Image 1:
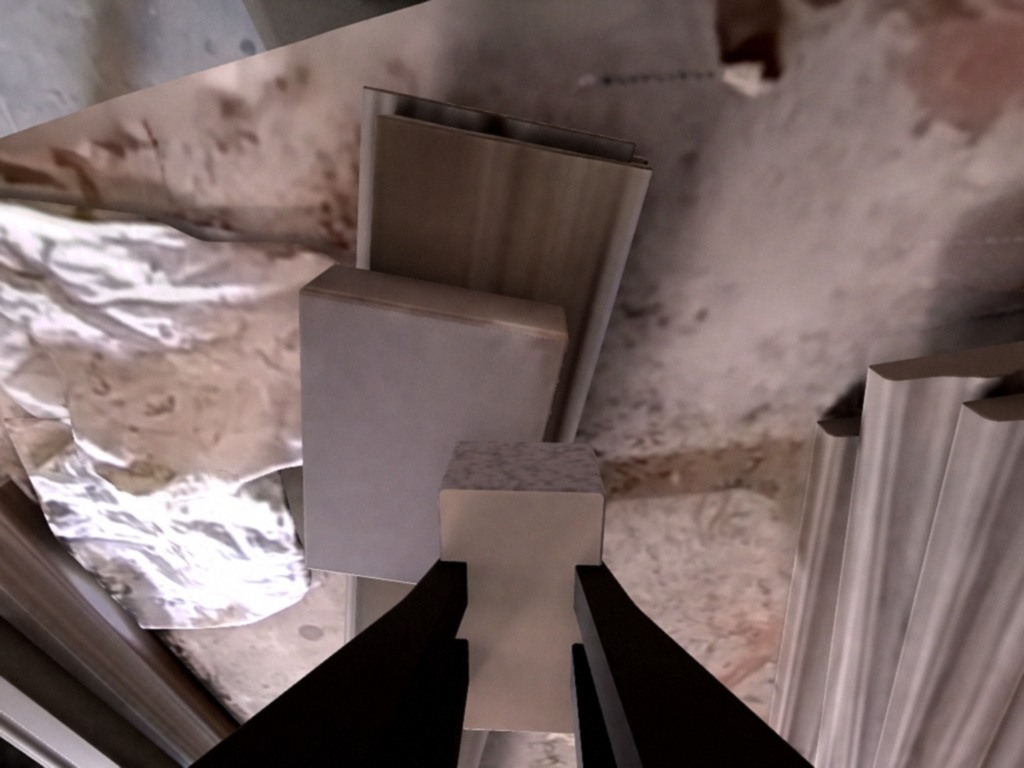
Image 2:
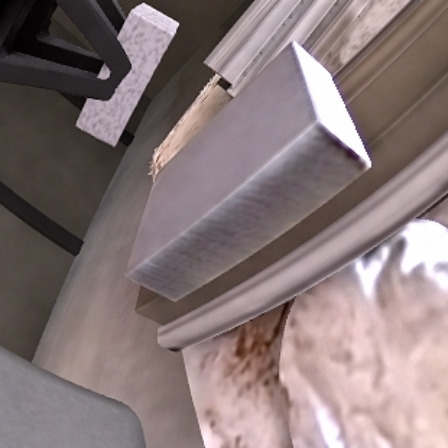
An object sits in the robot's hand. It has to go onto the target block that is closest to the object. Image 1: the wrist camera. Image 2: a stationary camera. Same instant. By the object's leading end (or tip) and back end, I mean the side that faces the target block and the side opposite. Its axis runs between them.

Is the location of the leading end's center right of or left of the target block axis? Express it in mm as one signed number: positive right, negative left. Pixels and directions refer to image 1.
30.8
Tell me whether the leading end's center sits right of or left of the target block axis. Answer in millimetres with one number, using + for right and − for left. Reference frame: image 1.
30.8
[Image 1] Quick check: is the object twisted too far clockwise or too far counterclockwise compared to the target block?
counterclockwise
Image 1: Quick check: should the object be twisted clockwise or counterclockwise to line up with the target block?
clockwise
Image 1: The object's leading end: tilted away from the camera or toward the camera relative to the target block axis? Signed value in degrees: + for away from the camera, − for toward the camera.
10
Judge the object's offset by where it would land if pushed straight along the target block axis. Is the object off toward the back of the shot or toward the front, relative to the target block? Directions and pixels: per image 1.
Toward the front
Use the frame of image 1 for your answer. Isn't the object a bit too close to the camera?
Yes
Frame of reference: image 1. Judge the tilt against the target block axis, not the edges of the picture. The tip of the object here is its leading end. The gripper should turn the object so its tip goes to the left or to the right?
So the tip goes to the left.
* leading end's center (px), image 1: (522, 556)
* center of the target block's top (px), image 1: (416, 471)
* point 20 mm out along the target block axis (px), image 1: (400, 520)
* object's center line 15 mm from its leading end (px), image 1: (520, 603)
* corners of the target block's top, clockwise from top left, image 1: (295, 287), (571, 338), (502, 601), (303, 569)
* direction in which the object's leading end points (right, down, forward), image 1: [0.04, -0.30, 0.95]
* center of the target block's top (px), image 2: (209, 156)
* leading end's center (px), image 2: (147, 83)
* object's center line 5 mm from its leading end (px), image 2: (137, 78)
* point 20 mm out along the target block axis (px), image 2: (168, 125)
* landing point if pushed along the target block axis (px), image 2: (203, 127)
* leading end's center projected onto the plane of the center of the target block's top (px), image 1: (524, 466)
